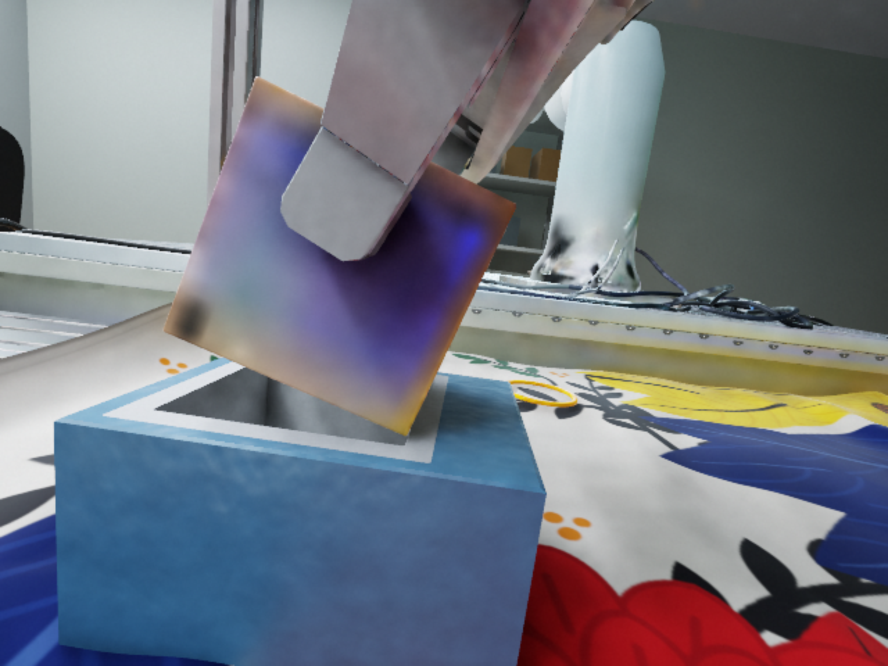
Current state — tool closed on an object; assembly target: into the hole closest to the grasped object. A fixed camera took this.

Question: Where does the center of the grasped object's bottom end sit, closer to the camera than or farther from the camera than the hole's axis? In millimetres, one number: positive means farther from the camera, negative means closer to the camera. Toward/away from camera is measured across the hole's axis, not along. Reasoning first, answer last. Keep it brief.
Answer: Bottom at [321, 356], hole at [320, 390]
Gap along the axis ≈ 10.6 mm
Pushed straight in, it lands at [318, 391]
Its miss has a component of 1.0 px closer to the camera
Scale that way ≈ 1.07 px/mm
Offset = 1.0 / 1.07 = 0.9 mm
Answer: -0.9

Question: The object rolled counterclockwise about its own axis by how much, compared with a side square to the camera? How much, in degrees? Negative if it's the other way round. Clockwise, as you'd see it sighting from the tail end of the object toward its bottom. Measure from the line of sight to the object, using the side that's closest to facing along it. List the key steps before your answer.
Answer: Across its bottom, its midline runs from [225, 314] to [413, 397]
Square to the camera, that would run from [218, 316] to [413, 392]
So it's rolled about 9° clockwise
Answer: -9

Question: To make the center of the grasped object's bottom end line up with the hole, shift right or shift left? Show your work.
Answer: Bottom at [321, 356], hole at [320, 390]
Gap along the axis ≈ 10.6 mm
Pushed straight in, it lands at [318, 391]
Its miss has a component of 2.1 px left
Scale that way ≈ 3.5 px/mm
Offset = 2.1 / 3.5 = 0.6 mm
Answer: right

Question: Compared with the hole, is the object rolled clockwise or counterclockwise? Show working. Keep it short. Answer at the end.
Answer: Across its bottom, its midline runs from [225, 314] to [413, 397]
Matched to the hole, that would run from [229, 313] to [412, 399]
So it's rolled about 5° counterclockwise
Answer: counterclockwise

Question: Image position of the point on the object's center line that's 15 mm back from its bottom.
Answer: [341, 310]

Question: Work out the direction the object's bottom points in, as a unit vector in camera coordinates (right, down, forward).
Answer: [-0.42, 0.89, 0.15]
